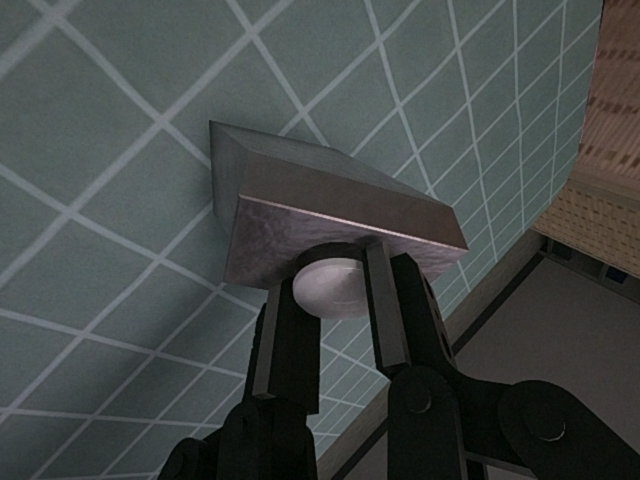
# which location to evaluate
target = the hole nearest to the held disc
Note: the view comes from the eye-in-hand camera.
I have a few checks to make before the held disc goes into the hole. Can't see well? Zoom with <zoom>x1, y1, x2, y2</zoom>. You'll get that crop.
<zoom>210, 180, 390, 360</zoom>
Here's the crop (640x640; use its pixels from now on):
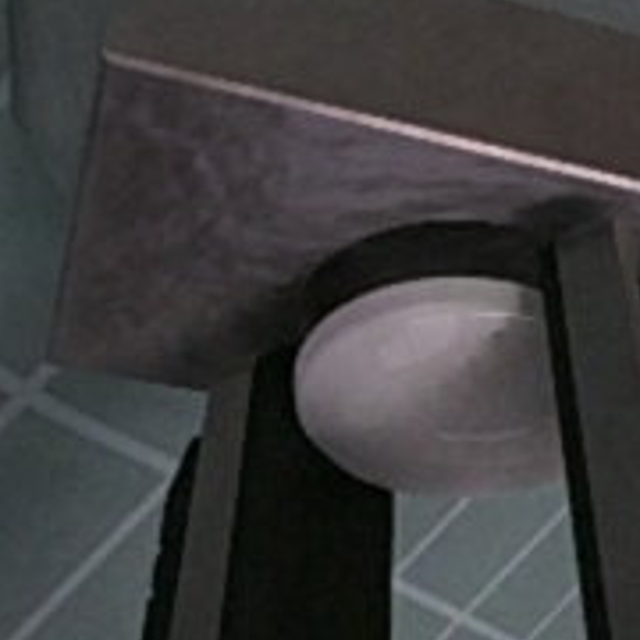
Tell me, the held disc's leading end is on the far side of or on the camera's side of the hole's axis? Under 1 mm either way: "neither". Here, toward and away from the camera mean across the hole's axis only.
camera's side
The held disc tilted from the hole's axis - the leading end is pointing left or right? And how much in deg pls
right, 1°
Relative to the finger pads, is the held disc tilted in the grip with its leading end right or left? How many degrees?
0°
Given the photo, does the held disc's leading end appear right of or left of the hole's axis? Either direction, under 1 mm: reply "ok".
ok
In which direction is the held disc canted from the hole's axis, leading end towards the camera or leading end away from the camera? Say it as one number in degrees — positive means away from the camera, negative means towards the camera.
5
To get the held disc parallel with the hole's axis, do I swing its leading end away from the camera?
no
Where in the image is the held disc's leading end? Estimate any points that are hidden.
(456, 341)
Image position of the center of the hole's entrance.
(450, 318)
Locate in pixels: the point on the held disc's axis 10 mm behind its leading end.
(457, 430)
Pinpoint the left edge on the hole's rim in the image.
(298, 323)
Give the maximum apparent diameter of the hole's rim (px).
308 px
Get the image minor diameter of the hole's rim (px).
176 px
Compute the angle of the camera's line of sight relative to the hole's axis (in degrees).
55°
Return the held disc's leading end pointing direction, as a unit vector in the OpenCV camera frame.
[0.03, -0.70, 0.71]
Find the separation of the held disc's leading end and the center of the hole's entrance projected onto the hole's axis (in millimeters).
4.5 mm
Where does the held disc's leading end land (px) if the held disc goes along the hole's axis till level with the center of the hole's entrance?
(454, 302)
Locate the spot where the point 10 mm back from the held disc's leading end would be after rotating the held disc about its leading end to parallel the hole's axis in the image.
(460, 436)
